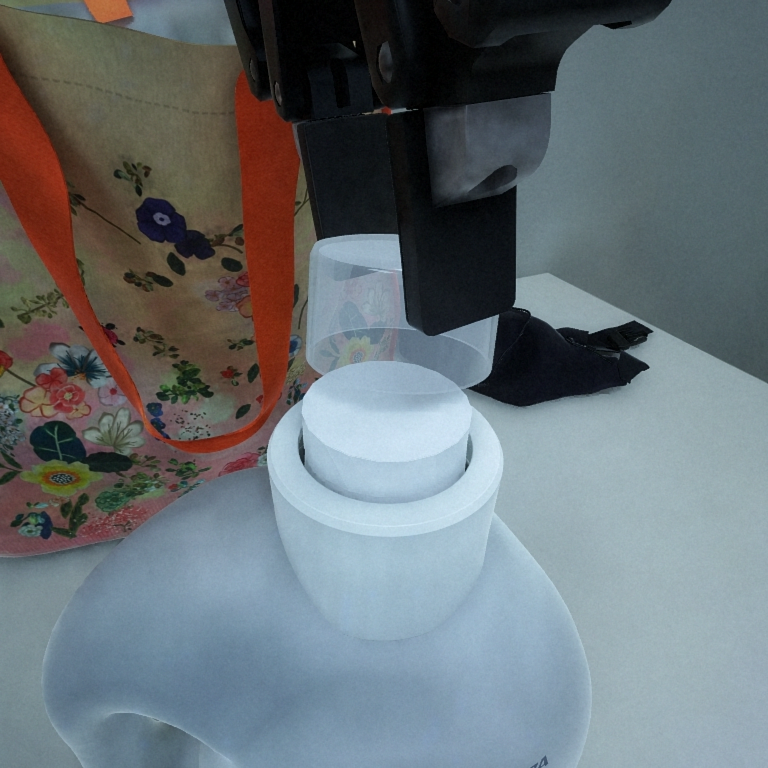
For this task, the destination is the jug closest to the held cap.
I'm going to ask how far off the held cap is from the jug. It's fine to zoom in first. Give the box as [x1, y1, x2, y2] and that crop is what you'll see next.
[170, 230, 510, 570]
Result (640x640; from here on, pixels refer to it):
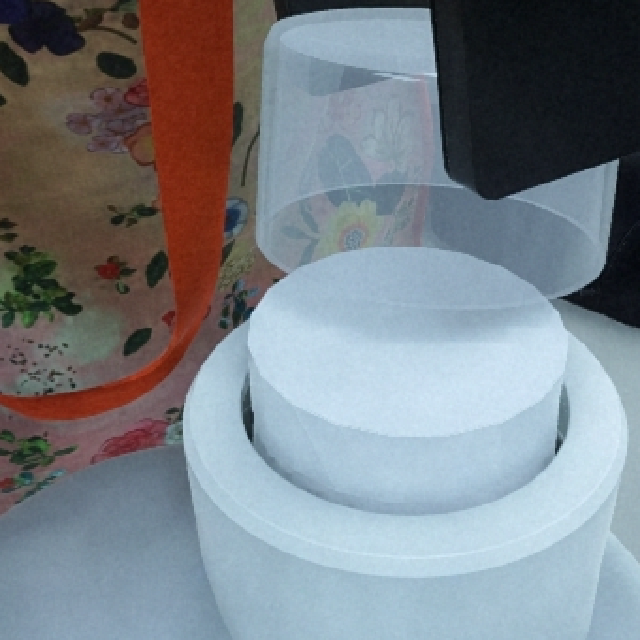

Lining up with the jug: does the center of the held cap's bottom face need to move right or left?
left

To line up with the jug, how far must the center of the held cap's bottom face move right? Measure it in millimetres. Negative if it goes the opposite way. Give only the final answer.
-2.2

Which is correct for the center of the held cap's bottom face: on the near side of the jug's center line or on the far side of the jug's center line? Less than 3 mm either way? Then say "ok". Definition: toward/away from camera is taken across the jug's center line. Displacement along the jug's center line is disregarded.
far side

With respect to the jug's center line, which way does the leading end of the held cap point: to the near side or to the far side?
near side

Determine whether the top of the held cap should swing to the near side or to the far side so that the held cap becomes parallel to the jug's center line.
near side

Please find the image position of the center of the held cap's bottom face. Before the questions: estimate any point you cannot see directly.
(430, 238)

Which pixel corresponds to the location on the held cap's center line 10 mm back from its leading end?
(436, 165)

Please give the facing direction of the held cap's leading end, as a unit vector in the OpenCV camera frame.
[-0.06, 0.91, 0.40]

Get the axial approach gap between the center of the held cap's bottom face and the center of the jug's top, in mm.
5.8

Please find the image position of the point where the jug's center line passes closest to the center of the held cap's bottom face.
(410, 288)

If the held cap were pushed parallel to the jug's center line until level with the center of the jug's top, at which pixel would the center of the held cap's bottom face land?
(428, 274)
